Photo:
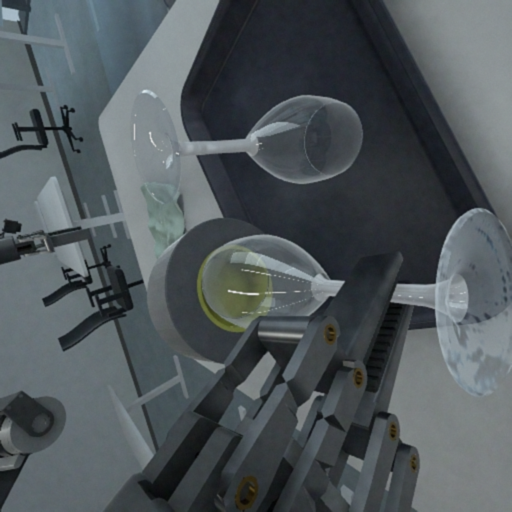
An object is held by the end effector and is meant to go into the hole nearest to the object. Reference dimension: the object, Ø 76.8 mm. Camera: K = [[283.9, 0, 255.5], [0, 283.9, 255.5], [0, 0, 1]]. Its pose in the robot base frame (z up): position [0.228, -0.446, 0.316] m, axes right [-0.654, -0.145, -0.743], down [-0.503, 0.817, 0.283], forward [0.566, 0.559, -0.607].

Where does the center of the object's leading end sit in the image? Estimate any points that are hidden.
(237, 280)

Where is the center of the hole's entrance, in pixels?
(238, 287)

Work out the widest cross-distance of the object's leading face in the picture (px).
76

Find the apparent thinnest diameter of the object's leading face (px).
66

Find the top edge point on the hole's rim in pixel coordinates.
(227, 249)

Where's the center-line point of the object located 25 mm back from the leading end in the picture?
(250, 281)

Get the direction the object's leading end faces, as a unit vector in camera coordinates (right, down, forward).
[-0.53, 0.04, 0.85]

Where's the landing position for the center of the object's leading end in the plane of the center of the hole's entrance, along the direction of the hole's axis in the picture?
(231, 282)

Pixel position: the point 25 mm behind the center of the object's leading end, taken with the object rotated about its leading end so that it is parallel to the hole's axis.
(251, 275)

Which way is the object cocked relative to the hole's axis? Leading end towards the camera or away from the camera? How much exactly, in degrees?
5° away

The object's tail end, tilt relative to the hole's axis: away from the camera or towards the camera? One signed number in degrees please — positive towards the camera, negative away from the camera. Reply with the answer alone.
5

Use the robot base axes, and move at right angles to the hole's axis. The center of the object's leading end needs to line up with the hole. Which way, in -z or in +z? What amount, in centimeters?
0.5 cm -z

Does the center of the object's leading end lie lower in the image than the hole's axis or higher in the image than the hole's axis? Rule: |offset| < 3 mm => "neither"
Higher

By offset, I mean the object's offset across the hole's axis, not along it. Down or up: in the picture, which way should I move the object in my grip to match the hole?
down

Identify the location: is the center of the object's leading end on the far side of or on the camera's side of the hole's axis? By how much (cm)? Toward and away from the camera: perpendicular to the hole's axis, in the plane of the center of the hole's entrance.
0.5 cm to the camera's side

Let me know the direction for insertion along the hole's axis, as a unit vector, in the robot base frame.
[0.71, 0.71, 0.00]

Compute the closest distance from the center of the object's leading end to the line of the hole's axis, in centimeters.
0.8
